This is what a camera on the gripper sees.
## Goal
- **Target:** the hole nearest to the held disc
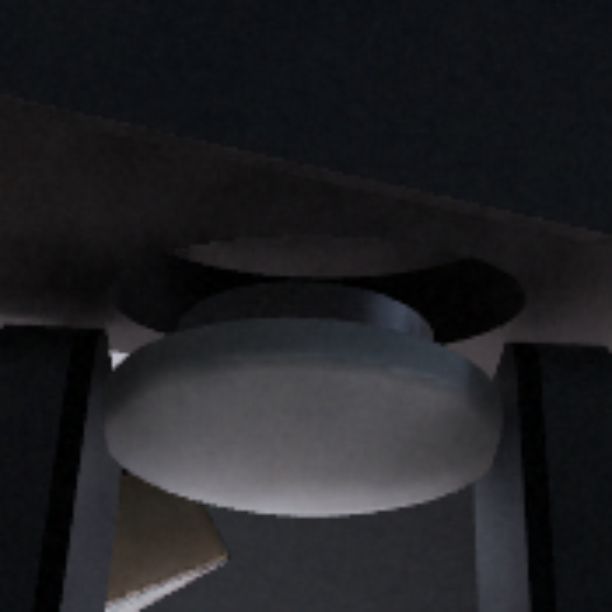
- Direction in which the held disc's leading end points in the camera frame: [0.03, -0.86, 0.50]
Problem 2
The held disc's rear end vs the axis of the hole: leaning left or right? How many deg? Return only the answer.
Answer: 1° left
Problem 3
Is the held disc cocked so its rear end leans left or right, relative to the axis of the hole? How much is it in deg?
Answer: 1° left
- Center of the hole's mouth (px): [317, 303]
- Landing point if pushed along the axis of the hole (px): [305, 304]
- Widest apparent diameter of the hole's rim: 415 px
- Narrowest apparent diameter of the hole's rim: 120 px
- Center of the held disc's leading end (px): [305, 342]
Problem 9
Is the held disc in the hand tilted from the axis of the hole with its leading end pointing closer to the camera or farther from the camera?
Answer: Farther
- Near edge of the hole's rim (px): [319, 235]
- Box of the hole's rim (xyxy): [109, 235, 525, 355]
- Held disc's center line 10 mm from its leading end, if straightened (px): [302, 476]
